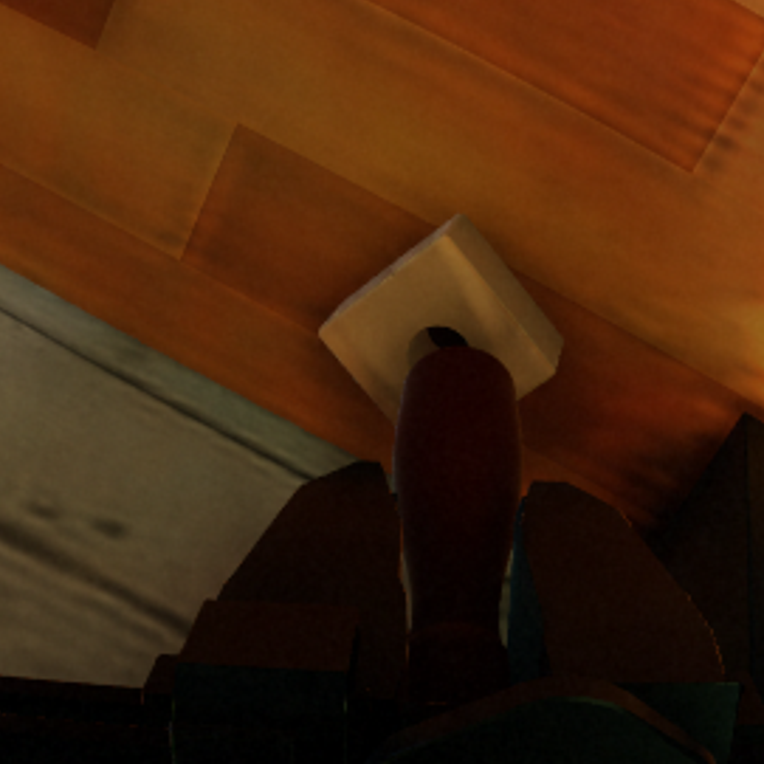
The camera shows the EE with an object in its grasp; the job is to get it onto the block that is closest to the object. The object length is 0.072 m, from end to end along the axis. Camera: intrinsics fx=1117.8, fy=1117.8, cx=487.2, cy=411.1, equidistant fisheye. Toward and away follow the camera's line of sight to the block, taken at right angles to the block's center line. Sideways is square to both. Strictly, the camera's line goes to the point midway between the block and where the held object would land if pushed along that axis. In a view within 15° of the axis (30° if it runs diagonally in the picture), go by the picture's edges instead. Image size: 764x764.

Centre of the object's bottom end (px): [459, 391]
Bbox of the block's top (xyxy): [314, 232, 557, 464]
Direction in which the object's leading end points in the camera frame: [-0.01, -0.59, 0.81]
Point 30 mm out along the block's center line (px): [393, 426]
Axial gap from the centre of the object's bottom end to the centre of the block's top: 16.2 mm
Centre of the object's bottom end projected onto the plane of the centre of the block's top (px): [476, 354]
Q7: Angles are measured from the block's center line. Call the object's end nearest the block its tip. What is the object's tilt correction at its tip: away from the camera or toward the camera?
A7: The tip needs 7.4° away from the camera.
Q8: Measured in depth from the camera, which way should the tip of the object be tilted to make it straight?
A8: Away from the camera
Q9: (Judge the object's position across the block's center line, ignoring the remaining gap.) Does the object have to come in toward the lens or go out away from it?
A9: out
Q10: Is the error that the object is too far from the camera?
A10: No
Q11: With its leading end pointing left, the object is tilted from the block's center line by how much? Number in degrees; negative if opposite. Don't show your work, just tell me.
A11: +13.4
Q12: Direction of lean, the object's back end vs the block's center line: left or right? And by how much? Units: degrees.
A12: 13.4° right
